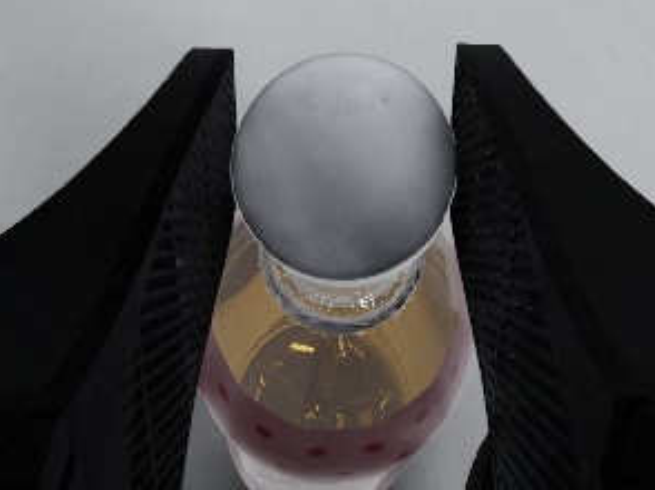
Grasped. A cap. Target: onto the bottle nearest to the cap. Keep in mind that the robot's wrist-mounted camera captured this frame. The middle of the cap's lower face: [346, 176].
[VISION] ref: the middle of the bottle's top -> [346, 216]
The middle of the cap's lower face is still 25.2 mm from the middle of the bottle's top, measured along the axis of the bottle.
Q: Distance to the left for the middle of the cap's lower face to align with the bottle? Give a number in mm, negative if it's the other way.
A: -0.8
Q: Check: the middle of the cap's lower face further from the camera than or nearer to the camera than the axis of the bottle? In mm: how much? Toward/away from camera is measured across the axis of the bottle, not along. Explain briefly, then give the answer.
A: Bottom at [346, 176], bottle at [346, 216]
Gap along the axis ≈ 25.2 mm
Pushed straight on, it lands at [339, 233]
Its miss has a component of 17.6 px nearer to the camera
Scale that way ≈ 5.85 px/mm
Offset = 17.6 / 5.85 = 3.0 mm
So: 3.0 mm nearer
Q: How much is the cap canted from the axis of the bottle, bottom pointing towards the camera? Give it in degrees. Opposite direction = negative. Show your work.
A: If it were straight, the cap would be seen about 22° from end-on
It's seen about 11° from end-on
Its top leans 22 - 11 = 11° nearer to the camera, so its bottom points further from the camera
So: -11
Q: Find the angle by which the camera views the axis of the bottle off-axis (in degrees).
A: 19
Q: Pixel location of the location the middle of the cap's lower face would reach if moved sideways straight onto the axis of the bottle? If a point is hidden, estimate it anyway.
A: [354, 157]
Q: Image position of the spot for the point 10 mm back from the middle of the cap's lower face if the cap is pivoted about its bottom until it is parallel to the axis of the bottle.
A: [350, 148]
